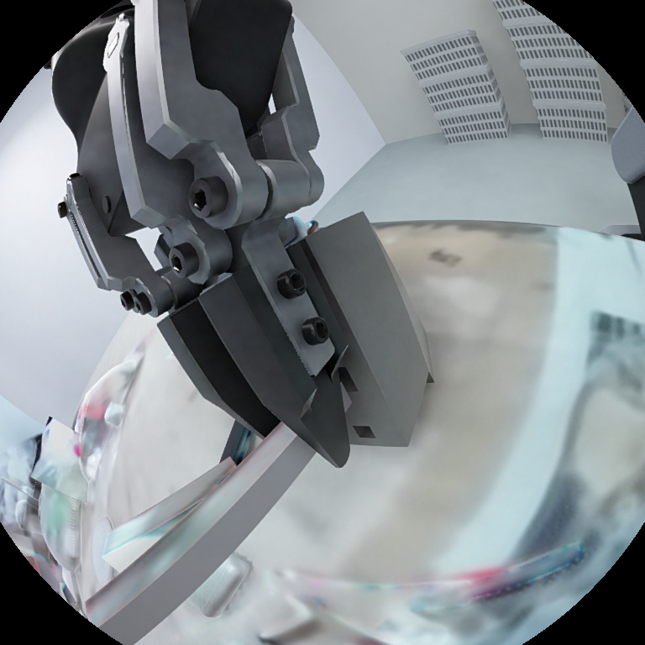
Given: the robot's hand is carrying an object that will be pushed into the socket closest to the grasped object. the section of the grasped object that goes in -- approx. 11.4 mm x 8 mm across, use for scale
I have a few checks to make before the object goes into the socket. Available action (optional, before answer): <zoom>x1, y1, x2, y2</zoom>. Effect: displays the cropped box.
<zoom>250, 360, 410, 520</zoom>
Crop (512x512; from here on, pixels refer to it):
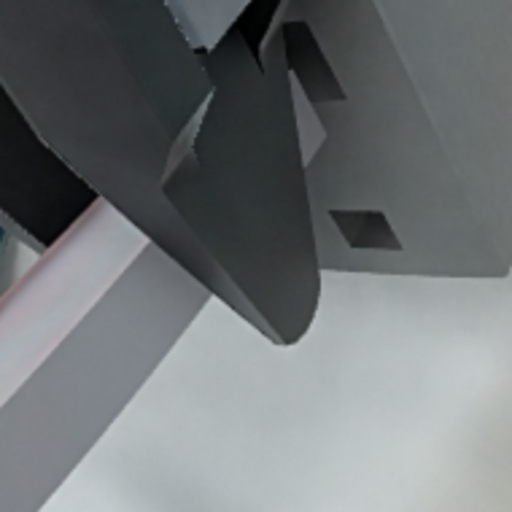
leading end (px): (266, 108)
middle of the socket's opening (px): (269, 66)
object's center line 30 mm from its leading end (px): (88, 325)
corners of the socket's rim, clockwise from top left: (194, 32), (305, 20), (347, 99), (239, 105)
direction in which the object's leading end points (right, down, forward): [0.48, -0.39, 0.79]
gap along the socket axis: 1.3 mm
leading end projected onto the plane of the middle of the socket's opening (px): (271, 99)
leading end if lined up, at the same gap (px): (264, 74)
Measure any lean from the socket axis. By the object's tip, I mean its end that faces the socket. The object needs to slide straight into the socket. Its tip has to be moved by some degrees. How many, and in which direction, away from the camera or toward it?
6 degrees, toward the camera.
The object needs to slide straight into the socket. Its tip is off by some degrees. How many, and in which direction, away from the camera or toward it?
6 degrees, away from the camera.
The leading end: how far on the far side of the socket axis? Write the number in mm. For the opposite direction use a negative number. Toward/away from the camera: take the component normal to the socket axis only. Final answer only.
4.4
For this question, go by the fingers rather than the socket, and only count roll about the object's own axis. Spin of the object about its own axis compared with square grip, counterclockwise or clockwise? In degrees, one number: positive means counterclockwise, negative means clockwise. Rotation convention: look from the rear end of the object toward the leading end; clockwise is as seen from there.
5
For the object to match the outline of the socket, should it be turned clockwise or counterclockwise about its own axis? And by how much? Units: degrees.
clockwise, 4°
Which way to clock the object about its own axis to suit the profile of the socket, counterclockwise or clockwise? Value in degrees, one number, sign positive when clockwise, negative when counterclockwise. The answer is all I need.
4
